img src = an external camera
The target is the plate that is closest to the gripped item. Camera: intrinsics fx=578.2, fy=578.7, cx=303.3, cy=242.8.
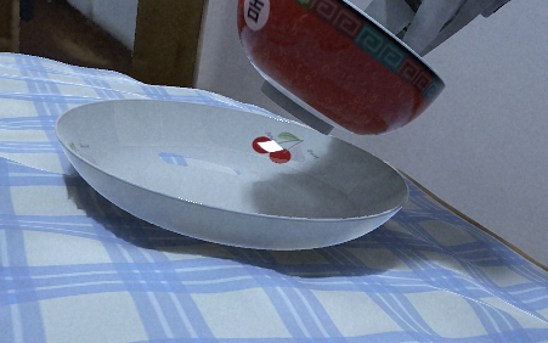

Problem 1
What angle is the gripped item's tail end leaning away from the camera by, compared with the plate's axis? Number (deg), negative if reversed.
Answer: 5

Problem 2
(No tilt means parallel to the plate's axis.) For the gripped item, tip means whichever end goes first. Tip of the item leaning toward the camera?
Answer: Yes

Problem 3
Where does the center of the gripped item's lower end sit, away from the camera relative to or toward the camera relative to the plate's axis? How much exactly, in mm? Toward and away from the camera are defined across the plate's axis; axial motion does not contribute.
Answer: Unclear from this view: somewhere between 8 mm toward and 2 mm away. I'd look again from closer, or from another side.

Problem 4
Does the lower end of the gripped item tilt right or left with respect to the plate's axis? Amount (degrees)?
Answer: Left, 22 deg

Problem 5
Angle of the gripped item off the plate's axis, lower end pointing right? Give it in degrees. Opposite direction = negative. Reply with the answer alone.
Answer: -22
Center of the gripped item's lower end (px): [294, 112]
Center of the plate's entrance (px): [241, 147]
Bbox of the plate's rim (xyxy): [59, 99, 405, 218]
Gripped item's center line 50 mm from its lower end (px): [349, 29]
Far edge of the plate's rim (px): [253, 113]
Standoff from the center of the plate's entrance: 26 mm
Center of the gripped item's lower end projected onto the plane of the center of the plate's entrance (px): [284, 158]
